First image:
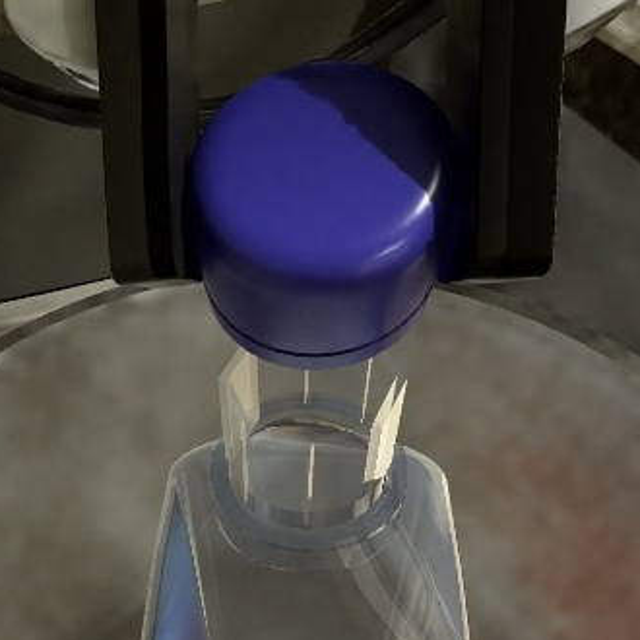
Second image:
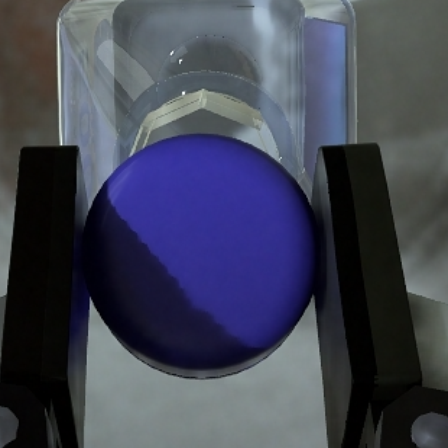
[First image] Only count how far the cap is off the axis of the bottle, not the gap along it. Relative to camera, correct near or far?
Near
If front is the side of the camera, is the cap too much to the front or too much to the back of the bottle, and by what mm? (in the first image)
Too much to the back, 10.9 mm.
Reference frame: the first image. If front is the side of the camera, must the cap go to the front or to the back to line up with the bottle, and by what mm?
To the front, 10.9 mm.
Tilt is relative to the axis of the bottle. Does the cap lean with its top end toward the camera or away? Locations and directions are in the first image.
toward
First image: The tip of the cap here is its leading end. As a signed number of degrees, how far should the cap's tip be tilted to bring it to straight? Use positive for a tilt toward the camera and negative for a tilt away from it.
+22.5°
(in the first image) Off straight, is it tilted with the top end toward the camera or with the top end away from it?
Top toward
